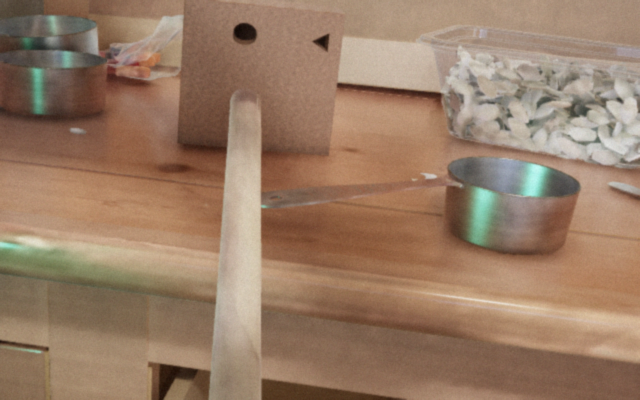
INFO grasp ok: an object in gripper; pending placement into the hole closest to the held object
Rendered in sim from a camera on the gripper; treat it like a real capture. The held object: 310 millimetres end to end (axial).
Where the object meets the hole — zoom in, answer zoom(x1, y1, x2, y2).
zoom(140, 0, 320, 180)
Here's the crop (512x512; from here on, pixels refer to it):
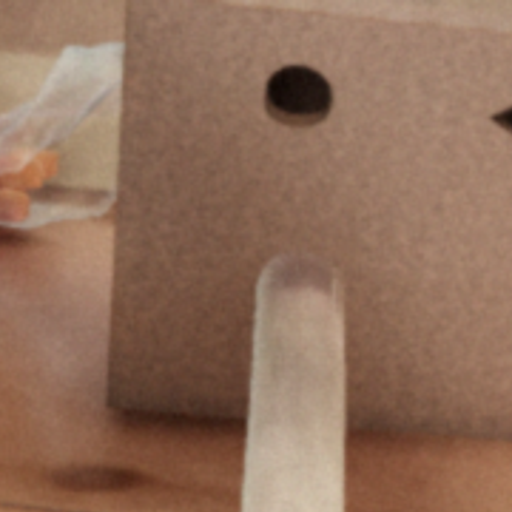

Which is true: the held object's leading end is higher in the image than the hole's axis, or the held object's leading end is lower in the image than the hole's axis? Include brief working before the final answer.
Leading end at (300, 279), hole at (297, 98)
Gap along the axis ≈ 154.6 mm
Pushed straight in, it lands at (312, 121)
Its miss has a component of 23.3 px toward the bottom of the picture
Scale that way ≈ 5.01 px/mm
Offset = 23.3 / 5.01 = 4.7 mm
Answer: Lower

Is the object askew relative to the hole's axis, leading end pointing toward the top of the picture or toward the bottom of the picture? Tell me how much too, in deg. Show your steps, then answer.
Leading end at (300, 279)
50 mm back along its center line: (294, 485)
If it were straight, that would be at (293, 370)
The difference has a component of 119.9 px toward the bottom of the picture
At about 8.34 px/mm, that's 119.9 / 8.34 = 14.4 mm
Its rear end leans asin(14.4 / 50) = 17° that way, so its leading end points toward the top of the picture
Answer: 17° up

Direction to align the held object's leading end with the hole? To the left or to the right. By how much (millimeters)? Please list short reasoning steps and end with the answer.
Leading end at (300, 279), hole at (297, 98)
Gap along the axis ≈ 154.6 mm
Pushed straight in, it lands at (312, 121)
Its miss has a component of 13.6 px to the right
Scale that way ≈ 4.96 px/mm
Offset = 13.6 / 4.96 = 2.7 mm
Answer: 2.7 mm left

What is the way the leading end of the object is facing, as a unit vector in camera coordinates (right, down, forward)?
[-0.06, -0.59, 0.81]

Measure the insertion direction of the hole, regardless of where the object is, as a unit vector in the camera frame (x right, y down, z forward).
[-0.08, -0.33, 0.94]

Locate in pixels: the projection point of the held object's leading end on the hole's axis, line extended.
(278, 245)

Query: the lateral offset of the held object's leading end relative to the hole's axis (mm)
5.4
